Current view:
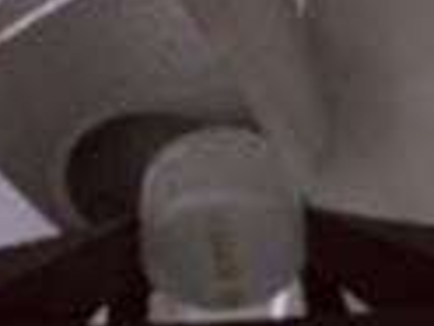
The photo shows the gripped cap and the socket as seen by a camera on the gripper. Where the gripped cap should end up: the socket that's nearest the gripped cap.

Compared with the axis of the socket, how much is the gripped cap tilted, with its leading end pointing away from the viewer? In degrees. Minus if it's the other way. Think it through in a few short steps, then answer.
Leading end at (220, 192)
10 mm back along its center line: (222, 226)
If it were straight, that would be at (223, 228)
The difference has a component of 2.6 px toward the viewer
At about 3.7 px/mm, that's 2.6 / 3.7 = 0.7 mm
Its back end leans asin(0.7 / 10) = 4° that way, so its leading end points away from the viewer
So: 4

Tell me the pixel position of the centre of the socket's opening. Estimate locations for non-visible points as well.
(152, 184)

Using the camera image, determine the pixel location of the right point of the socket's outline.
(241, 183)

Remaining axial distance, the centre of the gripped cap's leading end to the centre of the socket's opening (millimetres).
3.4 mm

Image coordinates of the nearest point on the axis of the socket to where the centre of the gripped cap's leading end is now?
(152, 196)

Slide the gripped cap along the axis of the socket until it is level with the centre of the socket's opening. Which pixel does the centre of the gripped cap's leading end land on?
(219, 181)

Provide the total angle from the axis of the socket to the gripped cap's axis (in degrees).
4 degrees
